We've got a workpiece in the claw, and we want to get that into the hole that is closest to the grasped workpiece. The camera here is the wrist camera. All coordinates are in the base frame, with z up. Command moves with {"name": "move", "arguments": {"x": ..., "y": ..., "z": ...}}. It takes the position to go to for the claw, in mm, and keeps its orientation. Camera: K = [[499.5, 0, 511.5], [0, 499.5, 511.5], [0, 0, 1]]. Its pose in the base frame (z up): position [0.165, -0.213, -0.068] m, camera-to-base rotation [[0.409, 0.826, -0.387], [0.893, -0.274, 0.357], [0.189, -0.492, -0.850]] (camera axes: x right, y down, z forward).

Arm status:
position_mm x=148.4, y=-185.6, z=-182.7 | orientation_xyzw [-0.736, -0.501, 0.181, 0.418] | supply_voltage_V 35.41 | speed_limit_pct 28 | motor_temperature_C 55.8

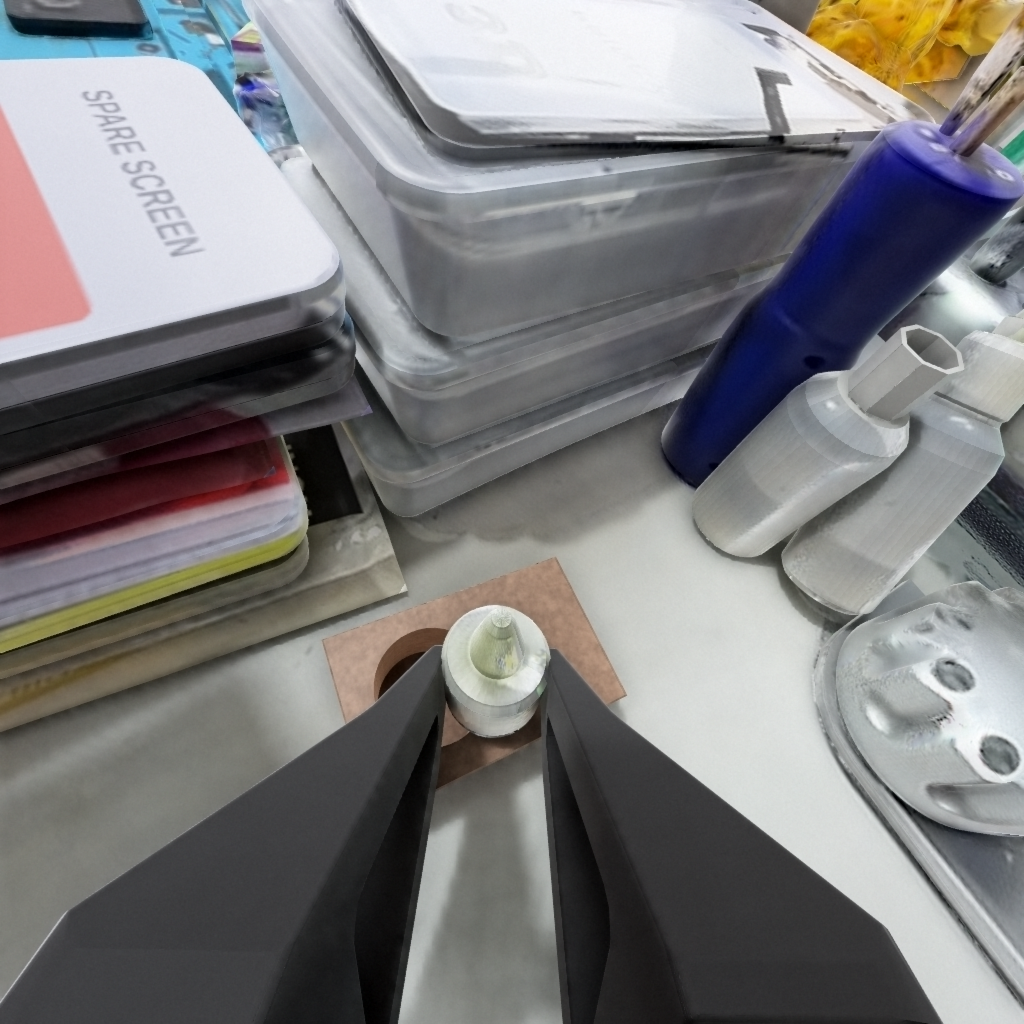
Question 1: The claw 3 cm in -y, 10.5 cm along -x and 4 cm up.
{"name": "move", "arguments": {"x": 43.4, "y": -215.6, "z": -142.7}}
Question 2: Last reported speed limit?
28%
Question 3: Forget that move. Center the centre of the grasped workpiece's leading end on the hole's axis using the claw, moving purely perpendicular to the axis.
{"name": "move", "arguments": {"x": 141.5, "y": -197.4, "z": -182.7}}
